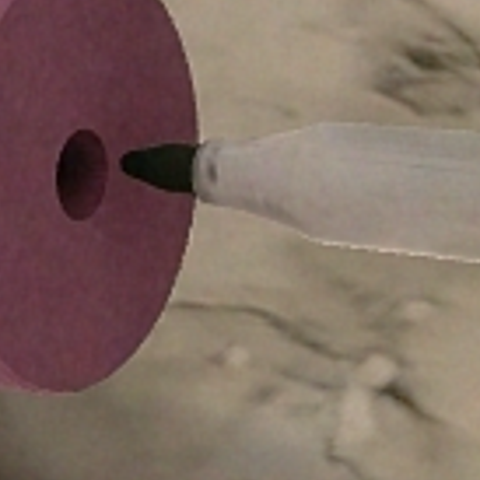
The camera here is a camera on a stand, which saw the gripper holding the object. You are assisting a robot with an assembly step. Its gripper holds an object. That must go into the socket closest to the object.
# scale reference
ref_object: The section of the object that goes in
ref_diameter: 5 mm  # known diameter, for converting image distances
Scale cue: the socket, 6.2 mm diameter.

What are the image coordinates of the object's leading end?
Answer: [121, 162]
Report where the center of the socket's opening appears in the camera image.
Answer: [82, 174]
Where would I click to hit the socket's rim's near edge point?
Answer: [56, 172]
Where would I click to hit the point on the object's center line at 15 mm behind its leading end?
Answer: [312, 181]
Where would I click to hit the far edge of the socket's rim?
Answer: [107, 177]
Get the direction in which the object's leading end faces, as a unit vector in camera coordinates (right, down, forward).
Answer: [-0.89, -0.11, 0.45]
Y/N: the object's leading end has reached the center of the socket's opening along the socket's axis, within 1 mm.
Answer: yes
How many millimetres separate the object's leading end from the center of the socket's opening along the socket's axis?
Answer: 0 mm
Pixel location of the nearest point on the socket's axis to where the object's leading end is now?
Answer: [88, 175]
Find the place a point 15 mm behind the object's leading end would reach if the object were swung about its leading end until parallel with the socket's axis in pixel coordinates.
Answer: [312, 181]
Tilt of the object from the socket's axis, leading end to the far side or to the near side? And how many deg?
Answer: 0 deg
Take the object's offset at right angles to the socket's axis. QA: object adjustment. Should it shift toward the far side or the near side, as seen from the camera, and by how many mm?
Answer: Near side, 4 mm
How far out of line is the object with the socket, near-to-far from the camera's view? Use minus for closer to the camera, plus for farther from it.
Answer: +4 mm
